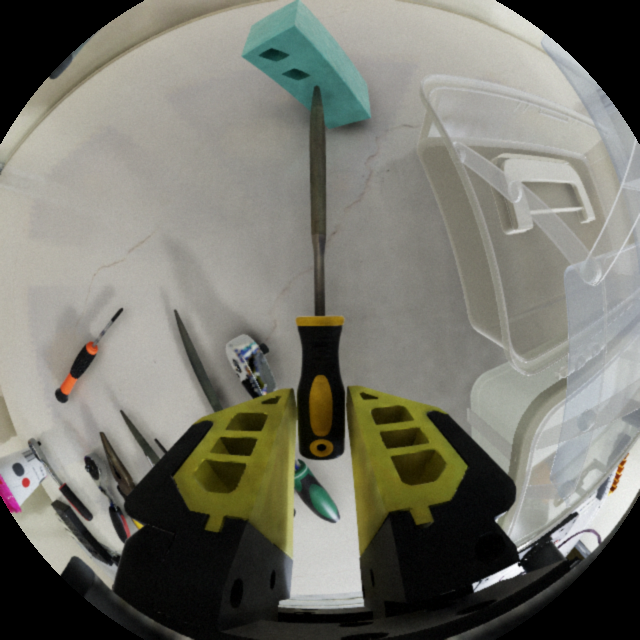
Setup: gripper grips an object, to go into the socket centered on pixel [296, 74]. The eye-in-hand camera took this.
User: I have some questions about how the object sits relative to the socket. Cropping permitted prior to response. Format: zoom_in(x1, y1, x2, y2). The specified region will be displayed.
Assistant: zoom_in(250, 40, 380, 170)
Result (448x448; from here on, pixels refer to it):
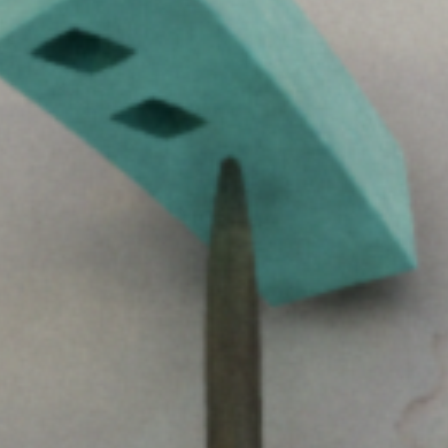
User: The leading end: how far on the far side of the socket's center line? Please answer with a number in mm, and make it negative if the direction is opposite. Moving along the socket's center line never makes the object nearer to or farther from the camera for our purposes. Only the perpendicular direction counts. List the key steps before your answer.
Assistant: Leading end at (230, 159), socket at (159, 119)
Gap along the axis ≈ 2.7 mm
Pushed straight in, it lands at (230, 148)
Its miss has a component of 28.0 px away from the camera
Scale that way ≈ 4.48 px/mm
Offset = 28.0 / 4.48 = 6.2 mm
Answer: 6.2
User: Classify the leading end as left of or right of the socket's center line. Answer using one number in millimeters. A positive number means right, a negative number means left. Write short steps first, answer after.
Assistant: Leading end at (230, 159), socket at (159, 119)
Gap along the axis ≈ 2.7 mm
Pushed straight in, it lands at (230, 148)
Its miss has a component of 72.0 px right
Scale that way ≈ 6.96 px/mm
Offset = 72.0 / 6.96 = 10.3 mm
Answer: 10.3
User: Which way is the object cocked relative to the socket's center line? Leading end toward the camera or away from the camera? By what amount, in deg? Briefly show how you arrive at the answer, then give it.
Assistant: Leading end at (230, 159)
50 mm back along its center line: (232, 405)
If it were straight, that would be at (225, 420)
The difference has a component of 15.0 px toward the camera
At about 3.91 px/mm, that's 15.0 / 3.91 = 3.8 mm
Its rear end leans asin(3.8 / 50) = 4° that way, so its leading end points away from the camera
Answer: Away, 4°
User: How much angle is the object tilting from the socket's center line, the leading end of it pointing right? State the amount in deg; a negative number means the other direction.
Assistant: -1
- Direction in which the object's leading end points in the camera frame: [-0.01, -1.00, -0.03]
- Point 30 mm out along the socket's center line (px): (148, 257)
